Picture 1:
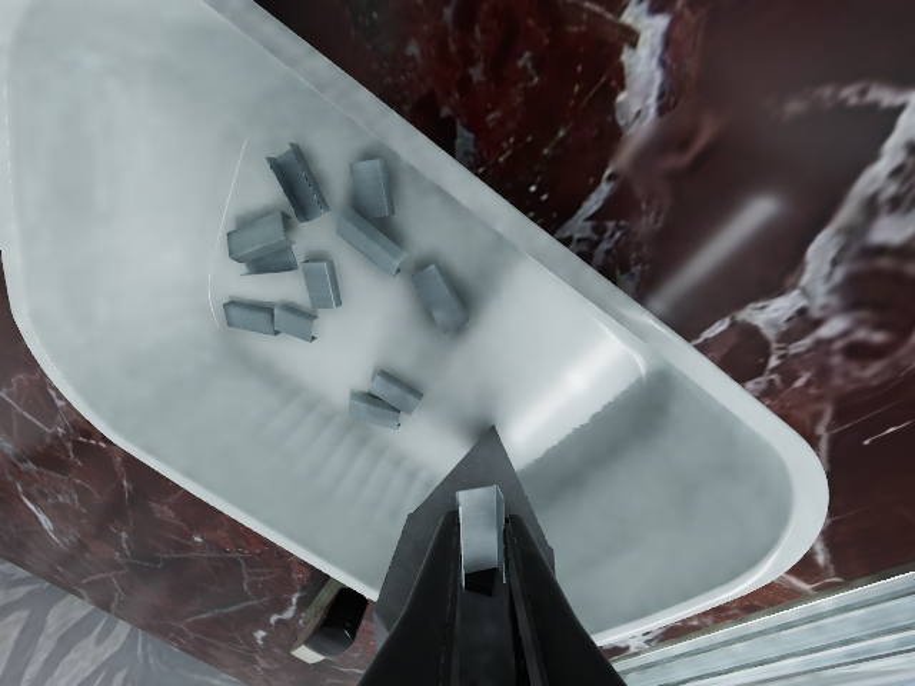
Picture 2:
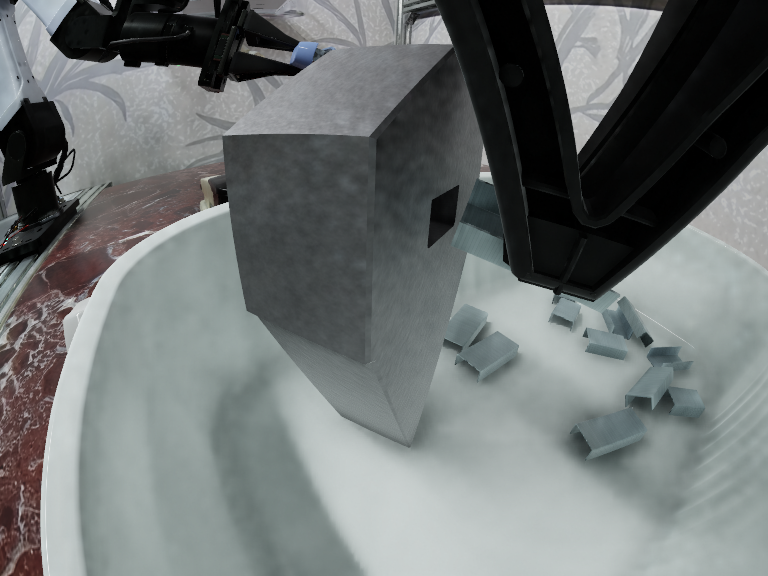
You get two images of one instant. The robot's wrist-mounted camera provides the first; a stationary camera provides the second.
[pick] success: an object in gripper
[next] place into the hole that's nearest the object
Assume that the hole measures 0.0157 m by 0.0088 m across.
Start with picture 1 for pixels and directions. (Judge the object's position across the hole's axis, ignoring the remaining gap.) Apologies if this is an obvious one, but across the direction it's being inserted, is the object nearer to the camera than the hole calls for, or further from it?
nearer
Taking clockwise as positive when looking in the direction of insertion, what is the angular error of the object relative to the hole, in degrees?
-22°
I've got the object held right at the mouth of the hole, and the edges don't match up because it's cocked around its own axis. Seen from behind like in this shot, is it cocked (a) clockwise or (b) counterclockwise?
b
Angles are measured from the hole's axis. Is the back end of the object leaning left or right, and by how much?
Left, 10°
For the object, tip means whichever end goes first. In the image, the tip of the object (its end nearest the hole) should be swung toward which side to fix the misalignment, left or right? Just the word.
left
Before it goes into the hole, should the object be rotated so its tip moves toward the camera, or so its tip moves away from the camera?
It should be rotated so its tip moves away from the camera.
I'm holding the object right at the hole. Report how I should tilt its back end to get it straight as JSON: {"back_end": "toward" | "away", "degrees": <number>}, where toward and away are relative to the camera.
{"back_end": "toward", "degrees": 13}
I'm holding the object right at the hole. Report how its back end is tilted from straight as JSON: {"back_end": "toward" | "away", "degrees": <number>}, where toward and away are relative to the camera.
{"back_end": "away", "degrees": 13}
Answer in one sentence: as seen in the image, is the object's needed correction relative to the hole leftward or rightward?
Its needed correction is leftward.
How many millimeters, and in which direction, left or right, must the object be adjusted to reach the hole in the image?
3.0 mm, left
